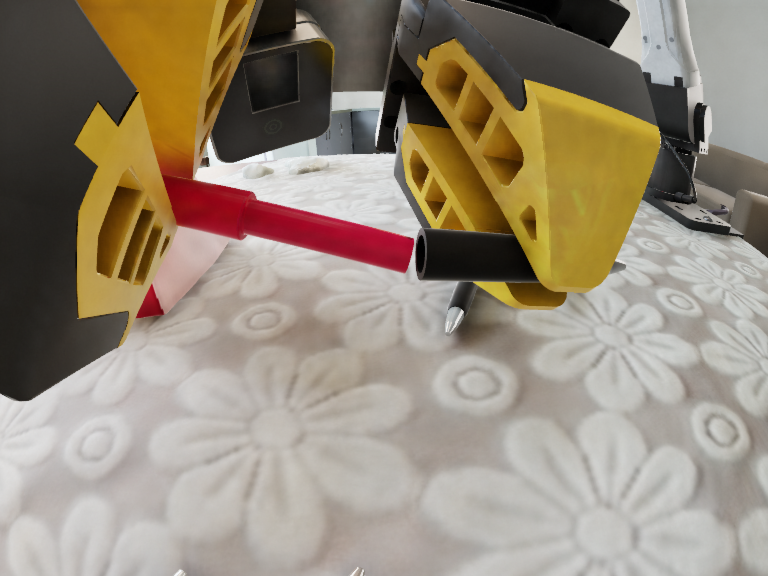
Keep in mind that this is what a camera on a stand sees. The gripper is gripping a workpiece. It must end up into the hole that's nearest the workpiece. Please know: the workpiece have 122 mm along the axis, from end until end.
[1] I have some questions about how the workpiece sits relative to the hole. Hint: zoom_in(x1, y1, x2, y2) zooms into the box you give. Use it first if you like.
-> zoom_in(270, 170, 460, 360)
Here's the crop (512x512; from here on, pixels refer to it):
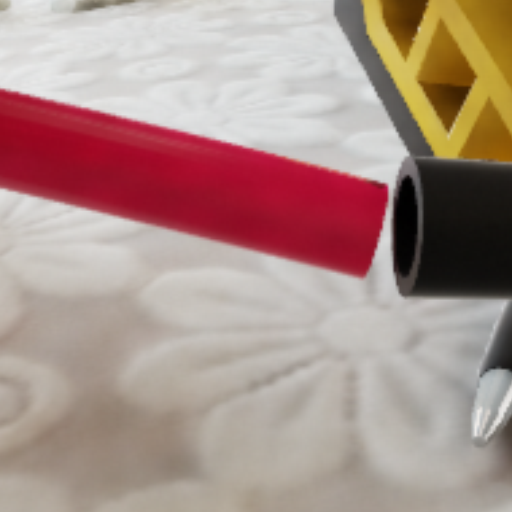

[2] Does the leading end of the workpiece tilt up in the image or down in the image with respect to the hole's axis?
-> down

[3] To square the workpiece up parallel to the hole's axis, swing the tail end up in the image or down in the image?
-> down

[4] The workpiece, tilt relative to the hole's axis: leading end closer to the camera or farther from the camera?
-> closer

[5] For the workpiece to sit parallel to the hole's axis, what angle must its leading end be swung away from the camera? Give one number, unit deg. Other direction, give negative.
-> 4.4

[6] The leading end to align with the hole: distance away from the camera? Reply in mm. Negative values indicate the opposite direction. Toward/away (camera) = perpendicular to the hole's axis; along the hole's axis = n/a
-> -2

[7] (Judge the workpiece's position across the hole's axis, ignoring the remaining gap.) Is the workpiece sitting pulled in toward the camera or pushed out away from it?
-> Pushed out away from the camera, 2 mm.

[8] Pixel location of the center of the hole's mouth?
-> [405, 226]

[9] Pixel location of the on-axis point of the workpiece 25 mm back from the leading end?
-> [58, 153]

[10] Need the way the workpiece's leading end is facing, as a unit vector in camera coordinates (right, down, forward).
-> [0.97, 0.24, 0.07]

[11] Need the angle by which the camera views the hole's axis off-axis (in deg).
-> 76.9°

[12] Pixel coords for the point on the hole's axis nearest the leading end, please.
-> [380, 225]

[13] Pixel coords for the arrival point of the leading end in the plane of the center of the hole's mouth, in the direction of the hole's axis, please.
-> [399, 232]

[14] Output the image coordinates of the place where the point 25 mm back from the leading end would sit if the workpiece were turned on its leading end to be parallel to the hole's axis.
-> [44, 223]
